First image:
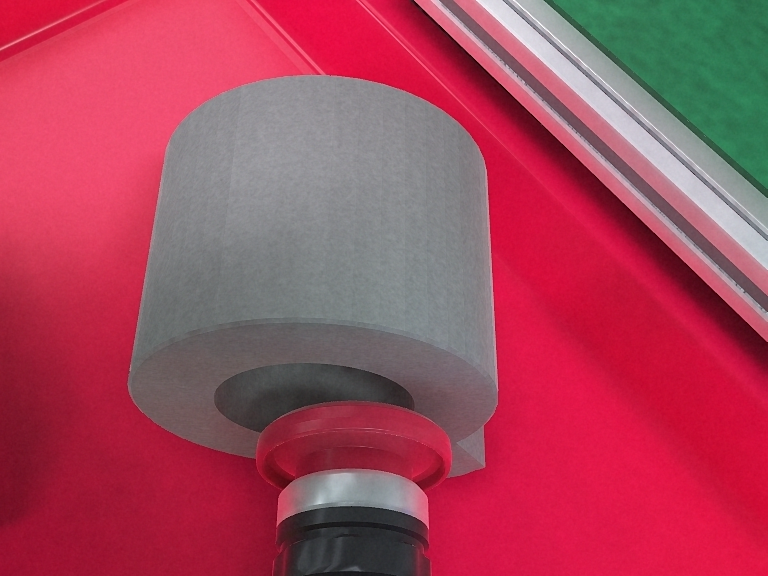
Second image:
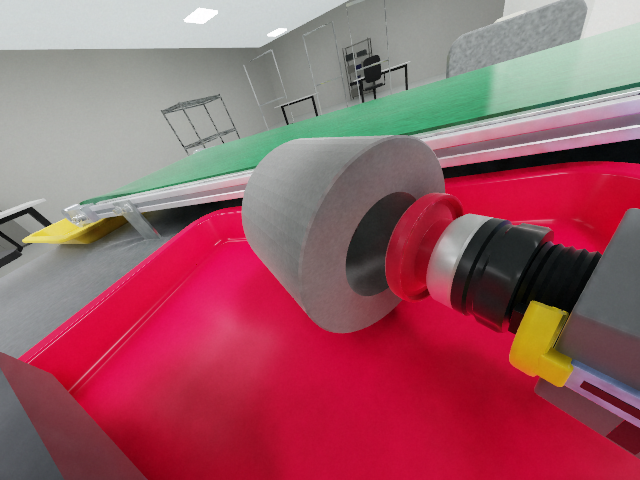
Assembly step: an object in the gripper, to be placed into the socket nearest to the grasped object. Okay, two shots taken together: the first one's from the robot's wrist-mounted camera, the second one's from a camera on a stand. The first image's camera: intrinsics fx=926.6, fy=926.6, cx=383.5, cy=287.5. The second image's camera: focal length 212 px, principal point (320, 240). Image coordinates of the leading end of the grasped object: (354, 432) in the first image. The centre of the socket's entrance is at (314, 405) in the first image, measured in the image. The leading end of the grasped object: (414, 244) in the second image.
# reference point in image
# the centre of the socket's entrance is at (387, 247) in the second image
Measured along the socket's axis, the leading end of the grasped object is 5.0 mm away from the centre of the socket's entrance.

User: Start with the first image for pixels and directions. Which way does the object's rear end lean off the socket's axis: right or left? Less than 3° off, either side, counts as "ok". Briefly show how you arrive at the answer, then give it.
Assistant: Leading end at (354, 432)
20 mm back along its center line: (352, 528)
If it were straight, that would be at (351, 530)
The difference has a component of 1.1 px right
At about 5.19 px/mm, that's 1.1 / 5.19 = 0.2 mm
Its rear end leans asin(0.2 / 20) = 1° that way, so its leading end points left
Final answer: ok

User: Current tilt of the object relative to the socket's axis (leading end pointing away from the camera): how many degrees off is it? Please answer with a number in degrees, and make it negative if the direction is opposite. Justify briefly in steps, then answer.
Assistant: If it were straight, the object would be seen about 69° from end-on
It's seen about 66° from end-on
Its rear end leans 69 - 66 = 3° toward the camera, so its leading end points away from the camera
Final answer: 3

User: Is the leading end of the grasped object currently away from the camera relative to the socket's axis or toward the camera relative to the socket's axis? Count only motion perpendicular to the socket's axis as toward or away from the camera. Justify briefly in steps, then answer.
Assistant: The first image: leading end at (354, 432), socket at (314, 405)
The second image: leading end at (414, 244), socket at (387, 247)
Let g be the gap along the axis, d the offset away from the first image's camera, and s the offset to the right in the first image
s ≈ 8.4 mm
In the first image it looks 5.1 mm out along the axis: 0.92 g + 0.38 d - 0.01 s = 5.1
In the second image it looks -5.0 mm across the axis (down is positive): 0.69 d - 0.72 s = -5.0
Solving: g = 5.0 mm, d = 1.5 mm
Final answer: away

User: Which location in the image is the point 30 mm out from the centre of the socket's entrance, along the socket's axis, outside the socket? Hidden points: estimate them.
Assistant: (306, 553)

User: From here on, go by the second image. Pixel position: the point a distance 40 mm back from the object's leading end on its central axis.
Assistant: (574, 299)

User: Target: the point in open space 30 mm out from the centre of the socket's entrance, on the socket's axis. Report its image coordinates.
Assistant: (479, 289)

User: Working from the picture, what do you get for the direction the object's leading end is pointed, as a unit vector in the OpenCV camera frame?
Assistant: [-0.56, -0.29, 0.78]

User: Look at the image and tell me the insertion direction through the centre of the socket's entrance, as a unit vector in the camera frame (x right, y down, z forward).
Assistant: [-0.56, -0.34, 0.75]

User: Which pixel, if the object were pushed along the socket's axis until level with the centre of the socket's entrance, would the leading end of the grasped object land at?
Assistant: (402, 240)

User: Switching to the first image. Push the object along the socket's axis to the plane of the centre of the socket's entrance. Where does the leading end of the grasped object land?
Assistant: (355, 409)

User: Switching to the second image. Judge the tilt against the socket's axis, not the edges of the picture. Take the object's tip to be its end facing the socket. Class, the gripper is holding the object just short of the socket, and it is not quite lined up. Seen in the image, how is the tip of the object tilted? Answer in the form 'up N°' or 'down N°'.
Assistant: down 3°

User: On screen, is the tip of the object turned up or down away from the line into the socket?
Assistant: down

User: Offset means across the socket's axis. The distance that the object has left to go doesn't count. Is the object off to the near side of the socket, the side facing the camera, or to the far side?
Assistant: far

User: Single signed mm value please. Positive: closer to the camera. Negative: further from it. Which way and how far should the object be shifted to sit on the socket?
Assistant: 7.1

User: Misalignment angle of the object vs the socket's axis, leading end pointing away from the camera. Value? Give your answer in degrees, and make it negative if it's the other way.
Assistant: 2
